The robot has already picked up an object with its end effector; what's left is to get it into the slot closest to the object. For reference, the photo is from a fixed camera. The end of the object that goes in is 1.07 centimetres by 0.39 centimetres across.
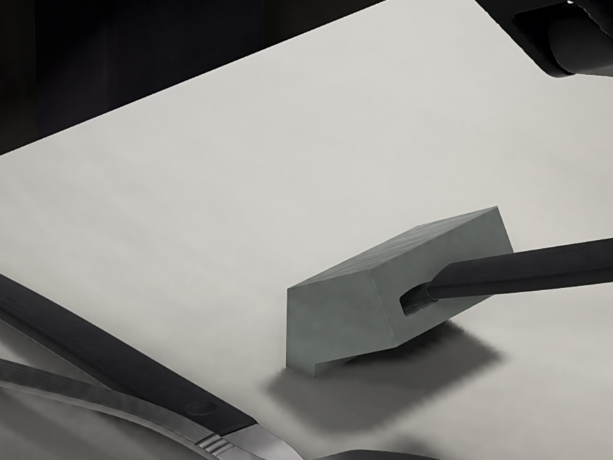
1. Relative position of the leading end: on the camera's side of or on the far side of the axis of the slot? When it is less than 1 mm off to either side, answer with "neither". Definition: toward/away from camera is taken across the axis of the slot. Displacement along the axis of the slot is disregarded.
camera's side
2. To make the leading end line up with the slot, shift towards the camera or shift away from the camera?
away
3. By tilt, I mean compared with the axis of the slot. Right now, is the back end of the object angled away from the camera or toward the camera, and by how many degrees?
Toward the camera, 3.1 degrees
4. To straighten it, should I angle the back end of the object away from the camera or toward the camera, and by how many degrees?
Away from the camera, 3.1 degrees
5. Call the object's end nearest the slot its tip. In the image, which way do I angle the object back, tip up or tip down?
Tip down
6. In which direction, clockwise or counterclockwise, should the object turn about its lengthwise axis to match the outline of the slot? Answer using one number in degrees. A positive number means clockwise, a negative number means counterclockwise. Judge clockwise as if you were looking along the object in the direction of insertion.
16.3
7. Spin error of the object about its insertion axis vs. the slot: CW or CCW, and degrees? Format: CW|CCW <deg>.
CCW 16.3
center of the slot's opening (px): [419, 297]
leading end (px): [437, 281]
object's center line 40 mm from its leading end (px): [575, 263]
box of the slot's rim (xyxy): [399, 281, 439, 316]
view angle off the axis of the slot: 46.3 deg
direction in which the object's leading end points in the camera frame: [-0.65, 0.10, 0.76]
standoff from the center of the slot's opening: 9.2 mm
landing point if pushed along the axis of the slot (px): [406, 288]
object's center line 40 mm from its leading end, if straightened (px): [579, 248]
